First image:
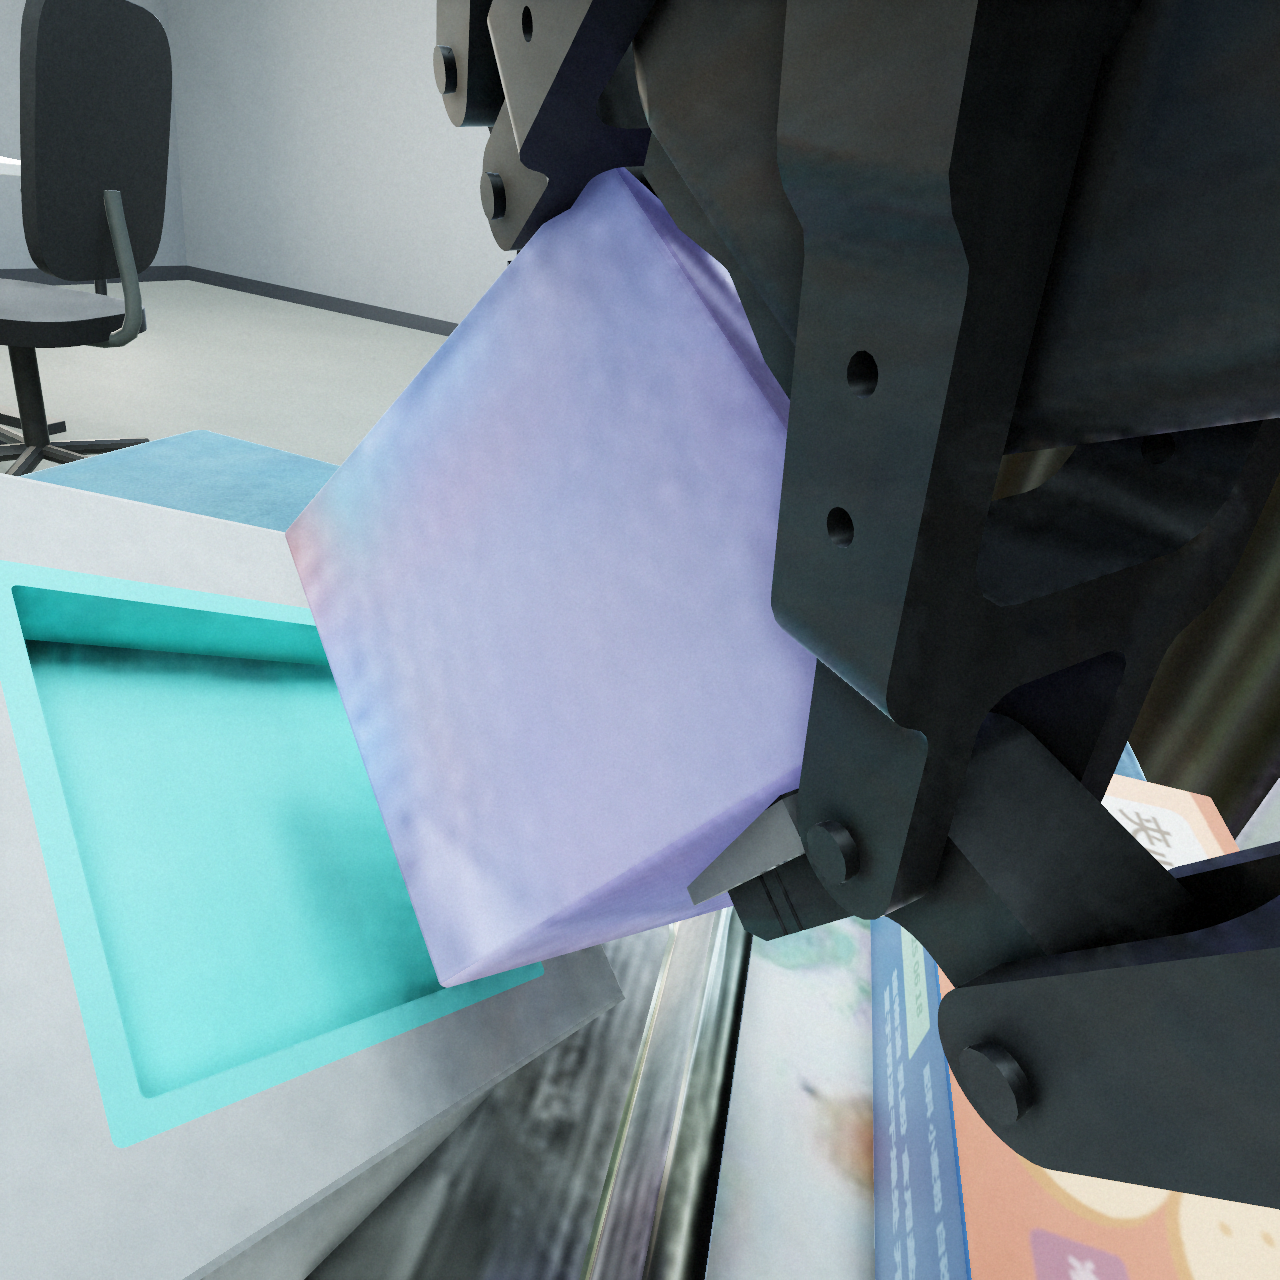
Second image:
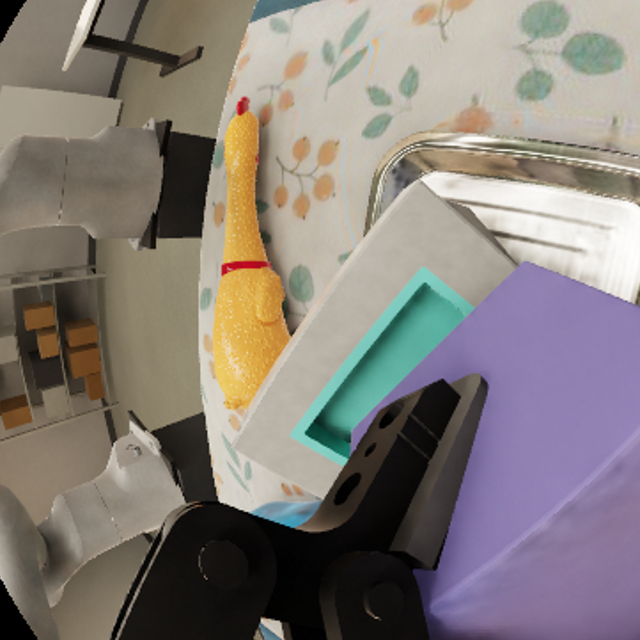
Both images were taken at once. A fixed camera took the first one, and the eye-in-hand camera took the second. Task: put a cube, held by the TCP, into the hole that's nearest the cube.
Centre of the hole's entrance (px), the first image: (306, 799)
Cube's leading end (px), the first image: (533, 739)
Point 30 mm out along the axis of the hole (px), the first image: (432, 707)
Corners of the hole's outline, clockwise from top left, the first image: (9, 585), (388, 625), (524, 957), (150, 1131)
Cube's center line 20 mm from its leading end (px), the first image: (617, 674)
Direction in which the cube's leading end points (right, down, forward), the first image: [-0.70, 0.56, 0.44]
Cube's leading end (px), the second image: (516, 416)
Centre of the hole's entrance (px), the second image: (437, 411)
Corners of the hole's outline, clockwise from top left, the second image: (417, 276), (556, 385), (455, 510), (303, 434)
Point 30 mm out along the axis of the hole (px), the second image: (460, 452)
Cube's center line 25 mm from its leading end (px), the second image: (547, 462)
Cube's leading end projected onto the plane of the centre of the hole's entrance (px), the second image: (482, 380)
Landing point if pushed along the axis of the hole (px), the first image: (407, 823)

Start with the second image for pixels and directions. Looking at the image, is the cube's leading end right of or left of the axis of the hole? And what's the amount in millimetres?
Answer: 17.8 mm right

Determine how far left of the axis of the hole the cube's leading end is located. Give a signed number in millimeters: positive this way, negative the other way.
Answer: -17.8

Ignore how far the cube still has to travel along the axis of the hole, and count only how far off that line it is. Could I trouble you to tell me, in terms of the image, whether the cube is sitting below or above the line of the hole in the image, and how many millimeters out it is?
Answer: Above, 9.9 mm

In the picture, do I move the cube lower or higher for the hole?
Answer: Move it lower in the picture.

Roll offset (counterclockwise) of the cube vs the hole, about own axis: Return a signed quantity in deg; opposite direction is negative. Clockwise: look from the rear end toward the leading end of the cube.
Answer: -4

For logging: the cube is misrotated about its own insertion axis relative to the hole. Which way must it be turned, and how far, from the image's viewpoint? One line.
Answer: counterclockwise 4 degrees

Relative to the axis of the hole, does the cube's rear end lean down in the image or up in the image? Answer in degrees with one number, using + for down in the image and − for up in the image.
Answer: 3

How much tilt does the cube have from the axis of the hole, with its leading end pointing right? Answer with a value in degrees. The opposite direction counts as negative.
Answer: 5

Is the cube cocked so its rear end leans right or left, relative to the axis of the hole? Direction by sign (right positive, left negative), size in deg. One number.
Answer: -5
